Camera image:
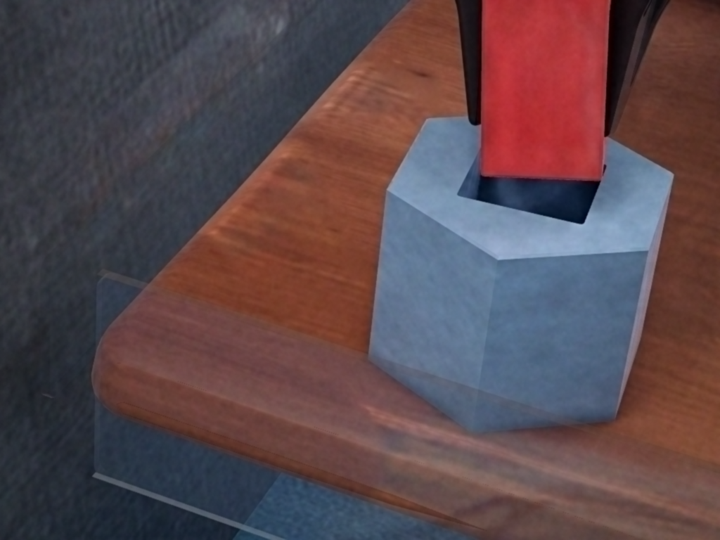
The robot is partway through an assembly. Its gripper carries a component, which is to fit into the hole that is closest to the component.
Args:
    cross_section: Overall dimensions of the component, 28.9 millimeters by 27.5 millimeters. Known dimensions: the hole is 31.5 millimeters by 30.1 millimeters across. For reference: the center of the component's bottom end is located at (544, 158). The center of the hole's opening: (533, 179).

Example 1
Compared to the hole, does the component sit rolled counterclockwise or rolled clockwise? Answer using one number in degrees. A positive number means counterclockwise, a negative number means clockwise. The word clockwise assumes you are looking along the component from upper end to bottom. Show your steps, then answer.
Across its bottom, its midline runs from (485, 156) to (604, 160)
Matched to the hole, that would run from (486, 153) to (603, 163)
So it's rolled about 8° counterclockwise
So: 8

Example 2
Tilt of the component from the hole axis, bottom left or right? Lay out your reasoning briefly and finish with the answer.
Bottom at (544, 158)
30 mm back along its center line: (547, 41)
If it were straight, that would be at (562, 49)
The difference has a component of 16.0 px left
At about 4.24 px/mm, that's 16.0 / 4.24 = 3.8 mm
Its upper end leans asin(3.8 / 30) = 7° that way, so its bottom points right
So: right

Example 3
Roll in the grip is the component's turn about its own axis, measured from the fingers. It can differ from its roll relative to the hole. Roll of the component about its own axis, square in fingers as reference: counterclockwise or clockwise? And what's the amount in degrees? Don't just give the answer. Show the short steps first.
Across its bottom, its midline runs from (485, 156) to (604, 160)
Square in the fingers, that would run from (486, 153) to (603, 163)
So it's rolled about 8° counterclockwise
So: counterclockwise, 8 degrees

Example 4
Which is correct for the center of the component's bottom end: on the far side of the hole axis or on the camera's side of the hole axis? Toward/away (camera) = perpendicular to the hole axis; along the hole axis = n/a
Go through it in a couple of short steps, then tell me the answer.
Bottom at (544, 158), hole at (533, 179)
Gap along the axis ≈ 6.9 mm
Pushed straight in, it lands at (540, 182)
Its miss has a component of 1.6 px towards the camera
Scale that way ≈ 2.1 px/mm
Offset = 1.6 / 2.1 = 0.8 mm
So: camera's side

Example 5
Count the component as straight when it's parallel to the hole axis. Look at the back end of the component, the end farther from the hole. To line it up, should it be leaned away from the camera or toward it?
Toward it

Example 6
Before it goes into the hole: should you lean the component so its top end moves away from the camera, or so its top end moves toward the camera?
toward

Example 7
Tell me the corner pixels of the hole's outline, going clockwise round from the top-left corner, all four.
(485, 137), (607, 164), (583, 224), (456, 195)

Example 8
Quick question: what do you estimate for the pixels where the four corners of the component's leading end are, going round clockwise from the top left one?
(490, 136), (606, 140), (602, 182), (480, 177)

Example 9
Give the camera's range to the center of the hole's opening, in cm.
49.8 cm

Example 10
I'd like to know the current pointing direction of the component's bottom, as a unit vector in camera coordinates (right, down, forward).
[0.02, 0.91, 0.42]
